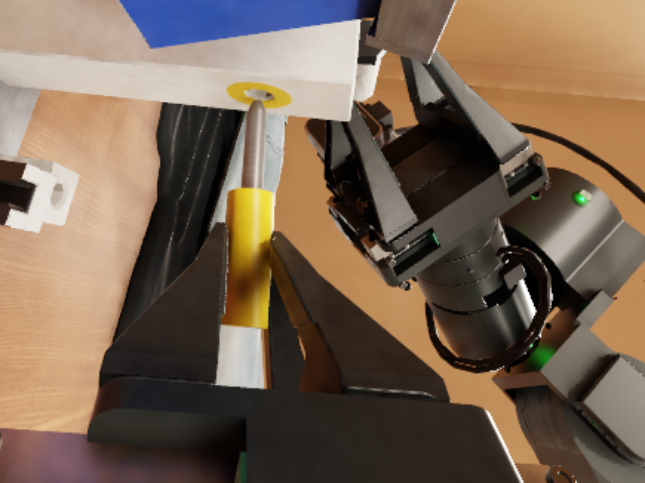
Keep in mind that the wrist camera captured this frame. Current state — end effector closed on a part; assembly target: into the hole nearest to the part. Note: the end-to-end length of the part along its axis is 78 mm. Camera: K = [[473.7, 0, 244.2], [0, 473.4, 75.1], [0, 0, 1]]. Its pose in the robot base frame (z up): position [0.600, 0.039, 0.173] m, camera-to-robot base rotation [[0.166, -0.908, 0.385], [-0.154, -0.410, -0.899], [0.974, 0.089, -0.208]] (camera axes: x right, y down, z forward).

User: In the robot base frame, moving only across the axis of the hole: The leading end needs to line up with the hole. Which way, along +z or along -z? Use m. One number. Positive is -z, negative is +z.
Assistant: -0.0002

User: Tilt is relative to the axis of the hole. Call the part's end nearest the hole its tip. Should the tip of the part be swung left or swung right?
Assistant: It should be swung right.

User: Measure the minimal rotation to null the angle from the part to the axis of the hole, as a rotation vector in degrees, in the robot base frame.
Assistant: [0, -6, 5]

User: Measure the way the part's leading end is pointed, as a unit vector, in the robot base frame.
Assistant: [0.99, -0.09, -0.11]

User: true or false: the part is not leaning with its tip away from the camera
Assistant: false

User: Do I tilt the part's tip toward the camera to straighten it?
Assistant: Yes.

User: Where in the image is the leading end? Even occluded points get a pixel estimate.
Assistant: [257, 102]

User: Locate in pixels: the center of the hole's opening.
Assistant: [259, 95]

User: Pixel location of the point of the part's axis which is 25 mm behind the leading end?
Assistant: [253, 163]
